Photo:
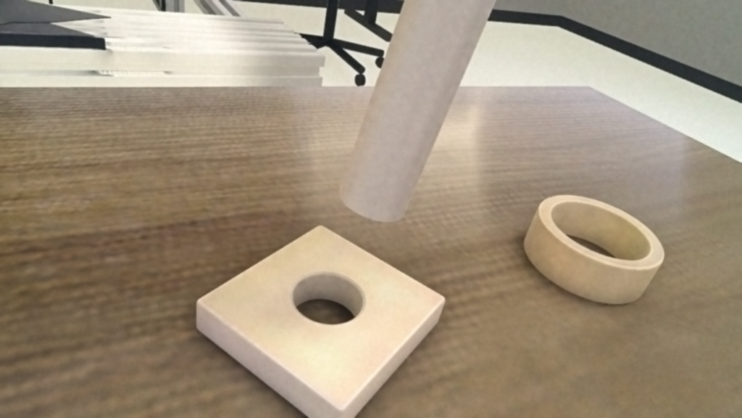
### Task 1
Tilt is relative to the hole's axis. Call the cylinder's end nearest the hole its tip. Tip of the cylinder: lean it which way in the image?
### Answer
Right
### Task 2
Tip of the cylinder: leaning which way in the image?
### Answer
Left
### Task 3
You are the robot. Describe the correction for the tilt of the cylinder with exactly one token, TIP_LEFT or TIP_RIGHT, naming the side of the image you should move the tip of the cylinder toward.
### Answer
TIP_RIGHT
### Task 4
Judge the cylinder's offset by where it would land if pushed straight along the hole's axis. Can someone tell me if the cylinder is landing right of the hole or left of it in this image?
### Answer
It's landing right of it.
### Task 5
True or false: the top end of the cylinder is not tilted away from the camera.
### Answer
False
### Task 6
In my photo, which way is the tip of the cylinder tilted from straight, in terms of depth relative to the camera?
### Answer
Toward the camera
